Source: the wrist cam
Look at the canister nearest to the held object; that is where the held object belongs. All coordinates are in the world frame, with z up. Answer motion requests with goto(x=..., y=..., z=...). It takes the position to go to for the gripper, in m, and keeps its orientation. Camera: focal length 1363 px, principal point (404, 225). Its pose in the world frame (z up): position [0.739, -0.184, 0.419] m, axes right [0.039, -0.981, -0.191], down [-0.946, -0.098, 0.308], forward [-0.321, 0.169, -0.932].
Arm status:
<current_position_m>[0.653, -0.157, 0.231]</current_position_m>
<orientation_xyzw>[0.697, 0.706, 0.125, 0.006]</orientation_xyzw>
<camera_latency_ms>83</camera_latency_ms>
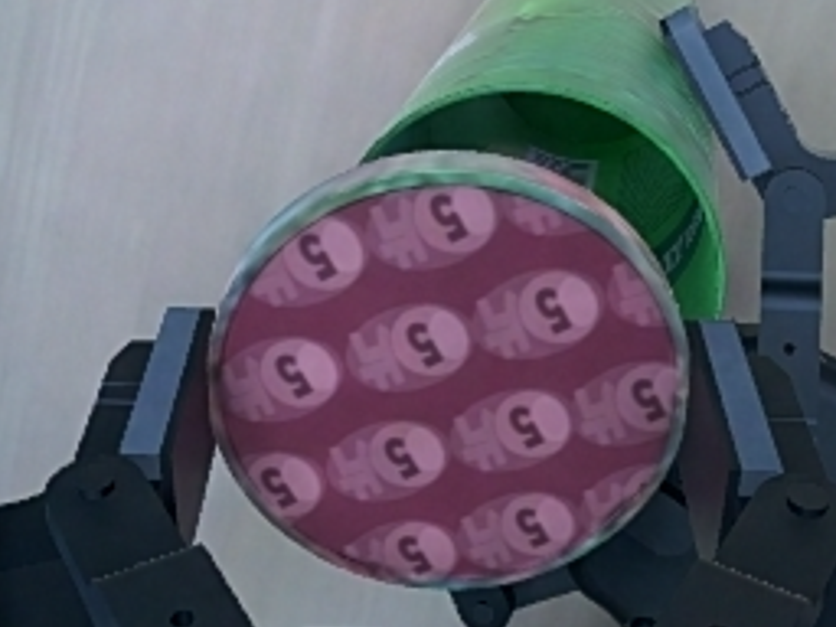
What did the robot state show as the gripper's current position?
[0.653, -0.157, 0.231]

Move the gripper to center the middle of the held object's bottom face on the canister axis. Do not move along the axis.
goto(x=0.659, y=-0.165, z=0.231)

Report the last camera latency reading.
83 ms
